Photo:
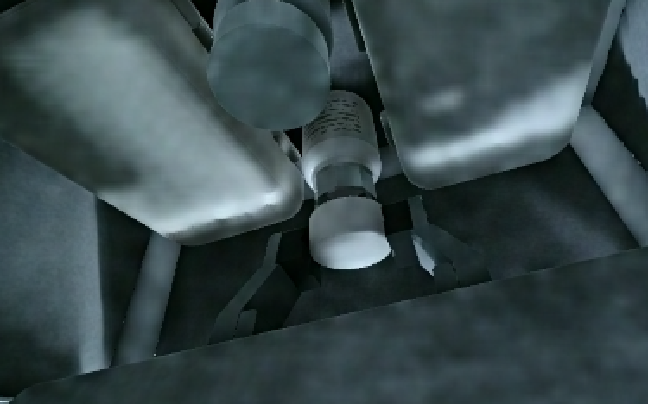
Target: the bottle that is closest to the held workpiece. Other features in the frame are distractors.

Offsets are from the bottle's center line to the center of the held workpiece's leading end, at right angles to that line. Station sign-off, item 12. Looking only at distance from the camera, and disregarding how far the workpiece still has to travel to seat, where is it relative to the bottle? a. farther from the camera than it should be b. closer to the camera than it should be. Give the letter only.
a
